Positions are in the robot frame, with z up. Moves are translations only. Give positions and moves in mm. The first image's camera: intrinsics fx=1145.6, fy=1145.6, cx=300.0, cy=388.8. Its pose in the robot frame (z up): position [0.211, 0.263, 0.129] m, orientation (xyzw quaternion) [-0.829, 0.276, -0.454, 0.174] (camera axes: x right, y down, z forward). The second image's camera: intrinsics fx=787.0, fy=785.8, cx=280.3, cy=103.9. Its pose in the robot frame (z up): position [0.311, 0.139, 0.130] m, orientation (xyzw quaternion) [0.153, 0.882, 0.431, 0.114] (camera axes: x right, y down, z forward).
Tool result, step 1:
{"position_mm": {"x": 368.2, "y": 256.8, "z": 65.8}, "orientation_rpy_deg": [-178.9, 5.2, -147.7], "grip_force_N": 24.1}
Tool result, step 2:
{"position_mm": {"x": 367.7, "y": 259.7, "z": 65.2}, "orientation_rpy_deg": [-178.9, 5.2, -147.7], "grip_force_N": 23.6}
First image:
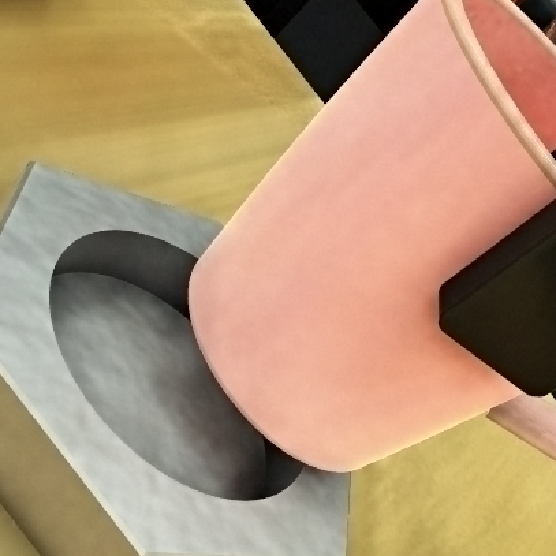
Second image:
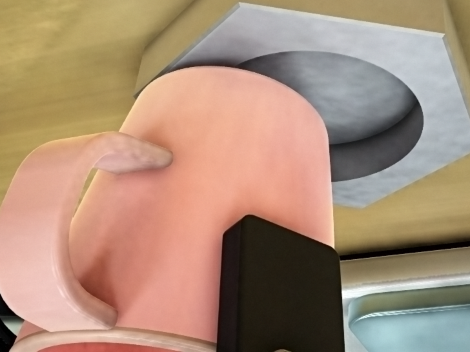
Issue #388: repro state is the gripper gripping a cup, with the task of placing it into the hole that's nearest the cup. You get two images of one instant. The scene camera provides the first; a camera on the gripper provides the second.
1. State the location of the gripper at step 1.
{"x": 368.2, "y": 256.8, "z": 65.8}
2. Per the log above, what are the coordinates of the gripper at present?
{"x": 367.7, "y": 259.7, "z": 65.2}
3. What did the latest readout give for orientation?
[-178.9, 5.2, -147.7]
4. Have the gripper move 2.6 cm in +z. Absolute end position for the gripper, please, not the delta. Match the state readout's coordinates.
{"x": 367.7, "y": 259.7, "z": 91.2}
